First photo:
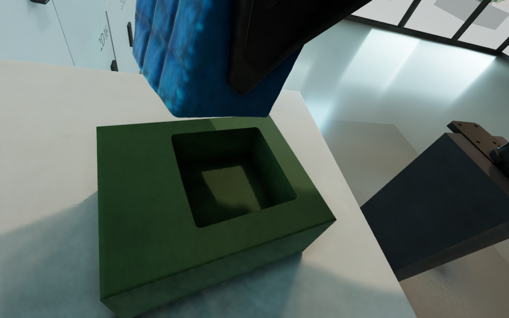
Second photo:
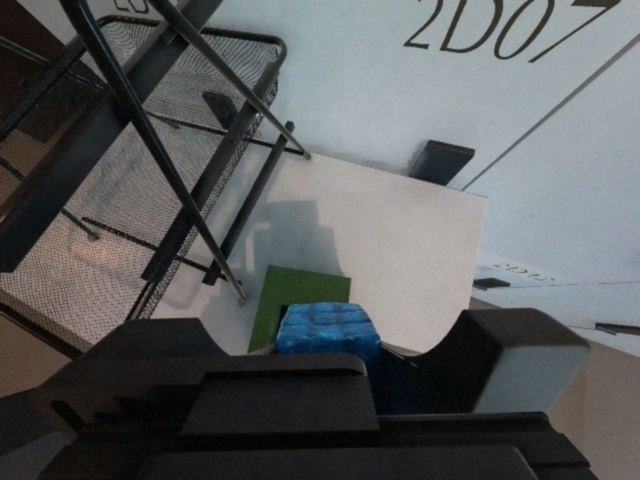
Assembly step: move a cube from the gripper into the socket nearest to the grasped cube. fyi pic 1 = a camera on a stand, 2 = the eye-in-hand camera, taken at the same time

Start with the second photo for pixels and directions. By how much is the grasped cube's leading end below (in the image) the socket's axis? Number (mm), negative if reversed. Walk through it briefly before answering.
Leading end at (325, 336), socket at (298, 340)
Gap along the axis ≈ 37.2 mm
Pushed straight in, it lands at (327, 329)
Its miss has a component of 10.8 px toward the top of the picture
Scale that way ≈ 1.06 px/mm
Offset = 10.8 / 1.06 = 10.2 mm
Answer: -10.2

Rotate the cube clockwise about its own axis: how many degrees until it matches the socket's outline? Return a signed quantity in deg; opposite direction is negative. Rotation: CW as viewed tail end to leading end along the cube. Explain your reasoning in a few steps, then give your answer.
Across its leading end, its midline runs from (290, 337) to (361, 335)
Matched to the socket, that would run from (290, 331) to (360, 342)
So it's rolled about 10° anticlockwise
Answer: 10

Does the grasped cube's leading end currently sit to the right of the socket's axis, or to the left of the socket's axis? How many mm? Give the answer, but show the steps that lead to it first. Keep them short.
Leading end at (325, 336), socket at (298, 340)
Gap along the axis ≈ 37.2 mm
Pushed straight in, it lands at (327, 329)
Its miss has a component of 29.8 px to the right
Scale that way ≈ 0.95 px/mm
Offset = 29.8 / 0.95 = 31.4 mm
Answer: 31.4 mm right

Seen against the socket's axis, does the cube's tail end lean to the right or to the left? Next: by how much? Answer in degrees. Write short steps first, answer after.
Leading end at (325, 336)
20 mm back along its center line: (326, 349)
If it were straight, that would be at (324, 342)
The difference has a component of 2.3 px to the right
At about 1.33 px/mm, that's 2.3 / 1.33 = 1.7 mm
Its tail end leans asin(1.7 / 20) = 5° that way, so its leading end points to the left
Answer: 5° right

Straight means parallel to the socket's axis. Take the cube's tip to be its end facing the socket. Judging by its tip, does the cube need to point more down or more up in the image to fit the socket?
down

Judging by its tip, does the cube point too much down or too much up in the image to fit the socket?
up
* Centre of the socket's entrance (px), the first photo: (232, 166)
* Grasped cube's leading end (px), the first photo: (201, 88)
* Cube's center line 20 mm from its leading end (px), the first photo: (212, 52)
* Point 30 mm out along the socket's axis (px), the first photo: (242, 131)
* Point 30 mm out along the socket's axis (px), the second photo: (291, 347)
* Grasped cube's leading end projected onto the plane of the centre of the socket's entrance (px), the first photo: (197, 136)
